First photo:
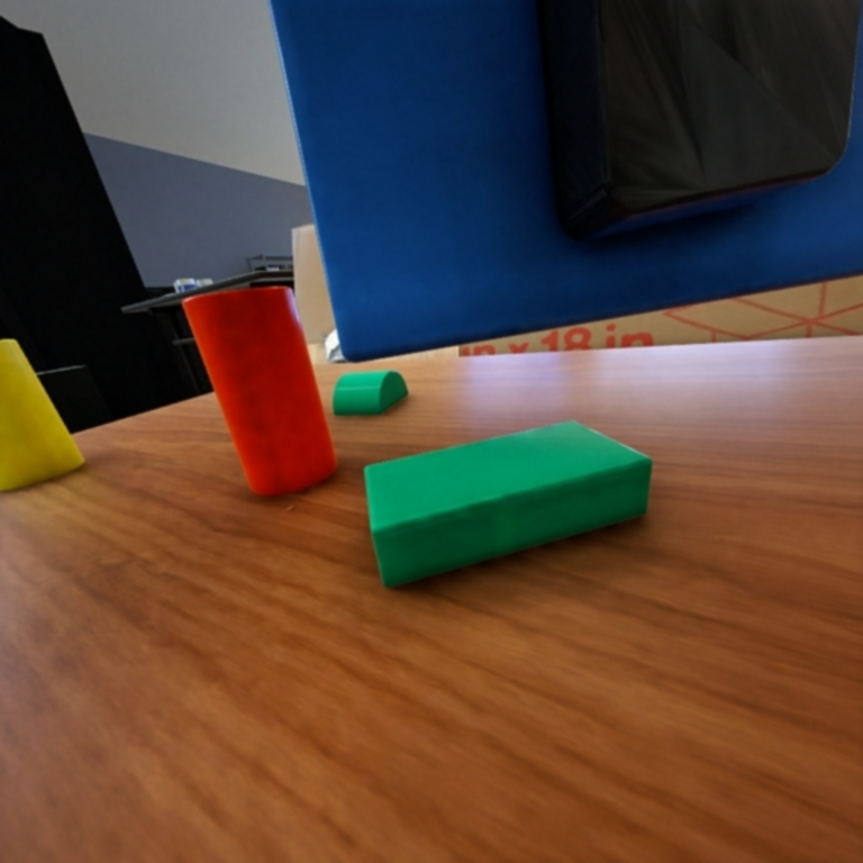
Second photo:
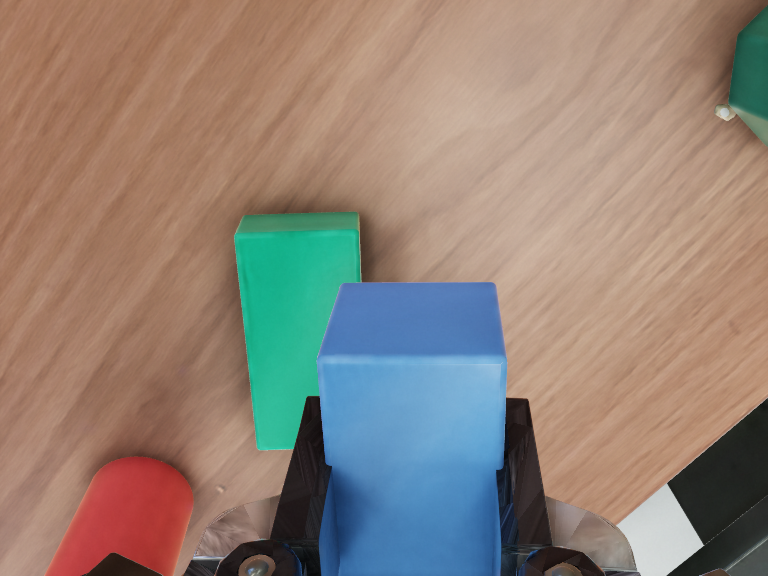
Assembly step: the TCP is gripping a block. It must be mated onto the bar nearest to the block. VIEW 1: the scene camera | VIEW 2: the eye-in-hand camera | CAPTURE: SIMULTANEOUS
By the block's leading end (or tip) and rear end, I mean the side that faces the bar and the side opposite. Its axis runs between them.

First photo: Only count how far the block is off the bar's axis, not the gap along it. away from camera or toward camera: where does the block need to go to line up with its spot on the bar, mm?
away from camera, 22.2 mm

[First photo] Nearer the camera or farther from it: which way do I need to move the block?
Farther from it.

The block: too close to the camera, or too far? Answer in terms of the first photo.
Too close

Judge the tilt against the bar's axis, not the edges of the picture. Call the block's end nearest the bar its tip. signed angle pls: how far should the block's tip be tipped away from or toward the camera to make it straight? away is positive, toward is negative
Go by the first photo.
+6°

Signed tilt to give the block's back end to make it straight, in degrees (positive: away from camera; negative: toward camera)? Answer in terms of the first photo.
-6°

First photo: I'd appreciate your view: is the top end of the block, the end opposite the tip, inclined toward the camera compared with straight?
No

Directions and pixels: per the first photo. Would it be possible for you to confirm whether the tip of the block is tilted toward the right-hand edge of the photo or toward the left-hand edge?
It is tilted toward the right-hand edge.

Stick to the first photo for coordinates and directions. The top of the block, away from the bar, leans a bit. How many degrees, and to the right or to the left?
3° to the left

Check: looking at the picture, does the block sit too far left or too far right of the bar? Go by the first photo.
Too far right
